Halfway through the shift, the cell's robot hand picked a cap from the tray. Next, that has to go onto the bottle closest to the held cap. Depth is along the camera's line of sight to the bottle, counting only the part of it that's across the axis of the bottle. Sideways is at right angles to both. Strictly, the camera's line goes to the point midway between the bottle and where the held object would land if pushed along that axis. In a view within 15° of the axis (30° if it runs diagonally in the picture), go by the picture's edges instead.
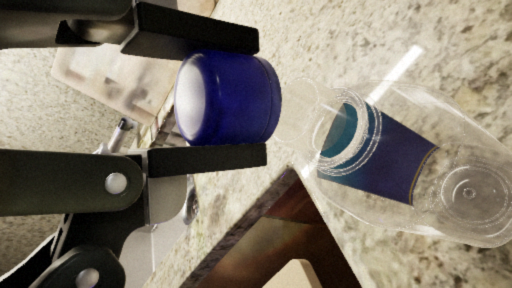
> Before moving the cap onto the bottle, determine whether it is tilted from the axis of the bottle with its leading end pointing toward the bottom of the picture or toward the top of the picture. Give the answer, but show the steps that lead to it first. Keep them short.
Leading end at (252, 102)
20 mm back along its center line: (199, 100)
If it were straight, that would be at (201, 79)
The difference has a component of 19.2 px toward the bottom of the picture
At about 3.28 px/mm, that's 19.2 / 3.28 = 5.9 mm
Its tail end leans asin(5.9 / 20) = 17° that way, so its leading end points toward the top of the picture
=> up
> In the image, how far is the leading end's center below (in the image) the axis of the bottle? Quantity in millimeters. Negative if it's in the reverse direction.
3.3
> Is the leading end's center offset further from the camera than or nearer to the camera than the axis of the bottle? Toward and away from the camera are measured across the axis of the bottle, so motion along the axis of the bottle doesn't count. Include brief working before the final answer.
Leading end at (252, 102), bottle at (292, 110)
Gap along the axis ≈ 12.7 mm
Pushed straight on, it lands at (279, 114)
Its miss has a component of 10.5 px further from the camera
Scale that way ≈ 1.69 px/mm
Offset = 10.5 / 1.69 = 6.2 mm
=> further
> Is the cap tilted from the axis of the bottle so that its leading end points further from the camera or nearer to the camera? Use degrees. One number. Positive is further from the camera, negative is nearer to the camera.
8
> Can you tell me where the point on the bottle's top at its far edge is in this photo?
(273, 102)
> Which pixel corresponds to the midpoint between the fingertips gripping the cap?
(246, 102)
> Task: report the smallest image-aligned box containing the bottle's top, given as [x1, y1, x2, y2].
[269, 76, 320, 144]
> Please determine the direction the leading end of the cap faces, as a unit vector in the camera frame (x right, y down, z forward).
[0.79, -0.06, 0.61]
